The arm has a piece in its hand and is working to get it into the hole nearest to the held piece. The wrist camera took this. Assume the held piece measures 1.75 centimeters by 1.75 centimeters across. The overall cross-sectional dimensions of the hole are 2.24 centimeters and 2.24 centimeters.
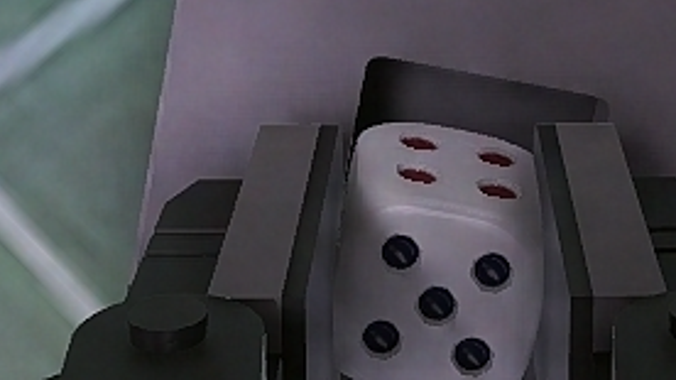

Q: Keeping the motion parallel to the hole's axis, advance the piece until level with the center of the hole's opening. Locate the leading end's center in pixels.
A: (437, 209)
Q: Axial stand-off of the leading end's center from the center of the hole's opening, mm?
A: 1.2 mm
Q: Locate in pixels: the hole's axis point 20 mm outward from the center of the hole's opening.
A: (464, 284)
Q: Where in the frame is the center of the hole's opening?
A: (467, 192)
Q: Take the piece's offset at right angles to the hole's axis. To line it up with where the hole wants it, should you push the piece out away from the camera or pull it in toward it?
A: Pull in
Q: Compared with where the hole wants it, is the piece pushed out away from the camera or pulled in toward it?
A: Pushed out
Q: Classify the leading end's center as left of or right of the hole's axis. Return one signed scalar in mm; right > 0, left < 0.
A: -2.6
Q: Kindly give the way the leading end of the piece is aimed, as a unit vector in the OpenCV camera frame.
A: [-0.02, -0.23, 0.97]
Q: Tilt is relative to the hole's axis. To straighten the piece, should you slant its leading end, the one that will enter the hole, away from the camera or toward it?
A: away
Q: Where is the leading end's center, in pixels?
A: (437, 214)
